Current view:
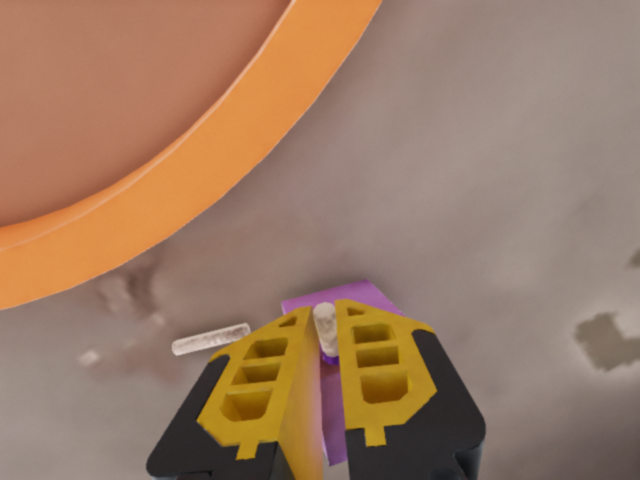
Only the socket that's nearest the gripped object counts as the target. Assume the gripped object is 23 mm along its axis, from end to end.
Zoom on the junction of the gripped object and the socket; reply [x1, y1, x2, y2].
[270, 280, 390, 400]
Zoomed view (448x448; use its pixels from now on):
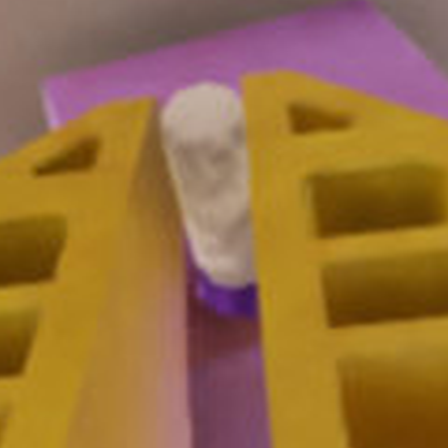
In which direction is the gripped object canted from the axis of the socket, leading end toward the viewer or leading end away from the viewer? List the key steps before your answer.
If it were straight, the gripped object would be seen about 56° from end-on
It's seen about 33° from end-on
Its rear end leans 56 - 33 = 23° toward the viewer, so its leading end points away from the viewer
Answer: Away
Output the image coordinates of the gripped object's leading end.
(237, 258)
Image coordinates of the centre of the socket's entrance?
(258, 277)
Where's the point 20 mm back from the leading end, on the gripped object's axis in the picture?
(207, 132)
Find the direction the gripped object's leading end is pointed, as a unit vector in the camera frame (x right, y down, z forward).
[0.16, 0.74, 0.66]
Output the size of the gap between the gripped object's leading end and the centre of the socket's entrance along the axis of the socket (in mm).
2.2 mm
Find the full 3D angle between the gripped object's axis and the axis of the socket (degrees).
23 degrees
